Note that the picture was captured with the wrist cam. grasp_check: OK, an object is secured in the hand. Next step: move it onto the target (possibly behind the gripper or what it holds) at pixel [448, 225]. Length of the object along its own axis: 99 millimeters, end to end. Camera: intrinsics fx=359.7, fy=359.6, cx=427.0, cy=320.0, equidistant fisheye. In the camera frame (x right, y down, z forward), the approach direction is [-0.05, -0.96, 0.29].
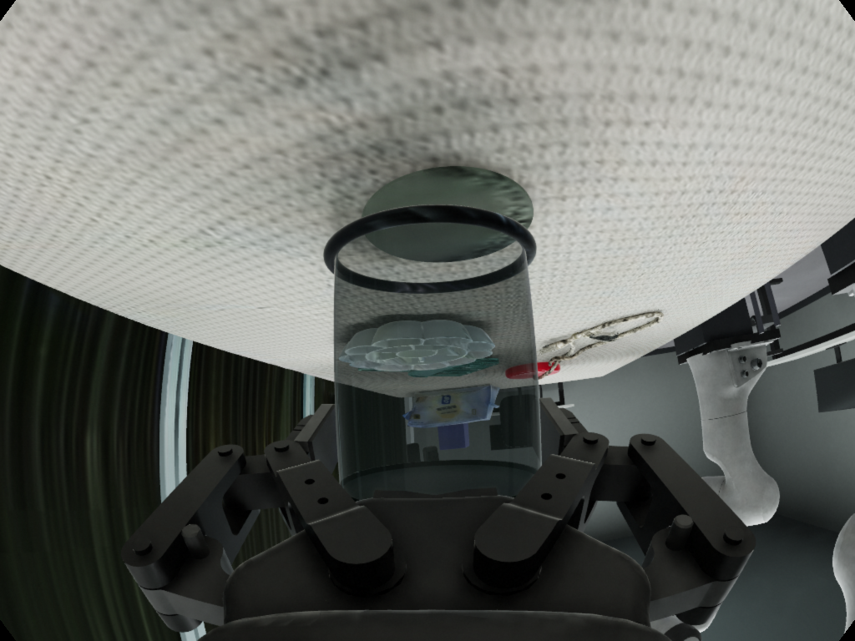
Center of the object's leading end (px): (429, 252)
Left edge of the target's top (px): (362, 232)
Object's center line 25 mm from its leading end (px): (432, 308)
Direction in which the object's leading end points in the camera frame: [-0.04, -0.98, 0.20]
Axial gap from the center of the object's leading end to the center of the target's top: 1.34 cm
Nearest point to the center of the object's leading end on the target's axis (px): (450, 251)
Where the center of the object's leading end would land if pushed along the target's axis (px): (427, 226)

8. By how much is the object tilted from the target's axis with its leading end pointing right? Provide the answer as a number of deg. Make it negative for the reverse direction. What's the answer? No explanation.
0.7

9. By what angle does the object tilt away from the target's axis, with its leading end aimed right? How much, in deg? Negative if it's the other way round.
0.7

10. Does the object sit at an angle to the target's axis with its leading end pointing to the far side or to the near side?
Near side

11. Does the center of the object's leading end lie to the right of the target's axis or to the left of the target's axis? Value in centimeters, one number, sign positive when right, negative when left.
-0.93
